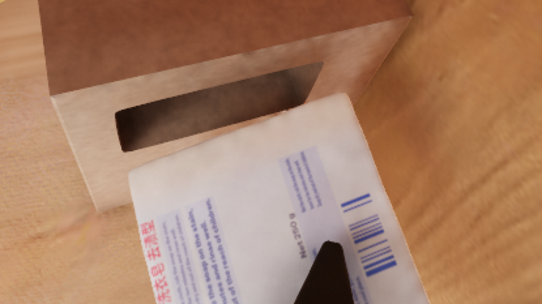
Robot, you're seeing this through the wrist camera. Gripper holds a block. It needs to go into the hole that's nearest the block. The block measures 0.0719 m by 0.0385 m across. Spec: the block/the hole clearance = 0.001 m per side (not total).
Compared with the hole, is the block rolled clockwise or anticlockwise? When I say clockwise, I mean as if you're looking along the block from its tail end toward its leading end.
anticlockwise
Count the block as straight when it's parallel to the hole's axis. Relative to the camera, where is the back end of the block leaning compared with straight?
Away from the camera
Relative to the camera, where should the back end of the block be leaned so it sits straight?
Toward the camera
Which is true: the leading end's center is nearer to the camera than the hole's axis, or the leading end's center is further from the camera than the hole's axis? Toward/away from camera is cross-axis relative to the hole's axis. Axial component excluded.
nearer
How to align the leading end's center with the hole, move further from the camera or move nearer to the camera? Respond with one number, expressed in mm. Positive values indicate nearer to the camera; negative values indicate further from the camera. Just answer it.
-11.1
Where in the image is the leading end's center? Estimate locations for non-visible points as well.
[243, 134]
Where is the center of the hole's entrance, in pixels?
[222, 107]
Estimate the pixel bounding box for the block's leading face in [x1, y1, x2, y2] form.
[124, 85, 341, 176]
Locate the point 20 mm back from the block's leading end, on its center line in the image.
[262, 194]
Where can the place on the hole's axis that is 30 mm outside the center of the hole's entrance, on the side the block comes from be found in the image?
[246, 187]
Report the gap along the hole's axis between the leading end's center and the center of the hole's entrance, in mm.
15.7
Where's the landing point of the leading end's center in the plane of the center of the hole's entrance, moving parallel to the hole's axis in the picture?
[230, 92]
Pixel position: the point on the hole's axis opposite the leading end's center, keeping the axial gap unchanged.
[234, 148]
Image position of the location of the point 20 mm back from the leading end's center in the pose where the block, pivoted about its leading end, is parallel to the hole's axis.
[261, 193]
